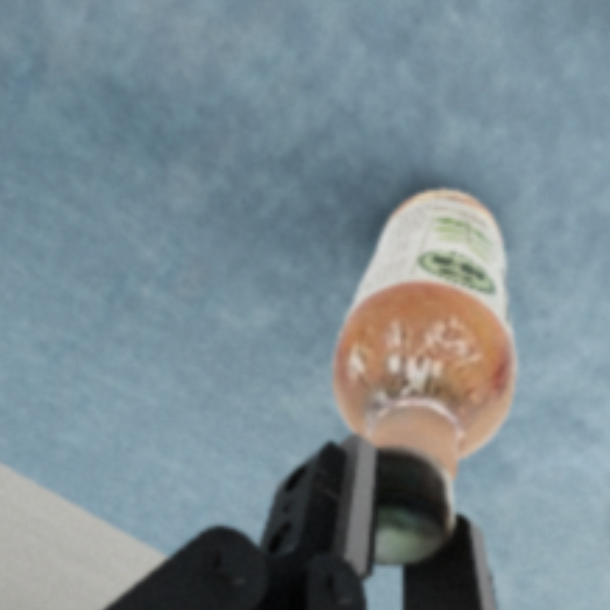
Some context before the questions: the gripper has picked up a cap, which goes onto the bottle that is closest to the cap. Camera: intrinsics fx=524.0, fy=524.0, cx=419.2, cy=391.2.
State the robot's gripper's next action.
Tilt the cap's rear end 4° to the left, pivoting on its leading end. Shift the cap 3.4 mm to the right and 2.8 mm further from the camera. Then slide it straight on.
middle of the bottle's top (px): [410, 466]
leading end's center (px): [394, 486]
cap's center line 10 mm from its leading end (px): [392, 517]
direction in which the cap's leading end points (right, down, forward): [0.01, -0.59, 0.80]
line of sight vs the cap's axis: 47°
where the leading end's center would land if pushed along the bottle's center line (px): [399, 457]
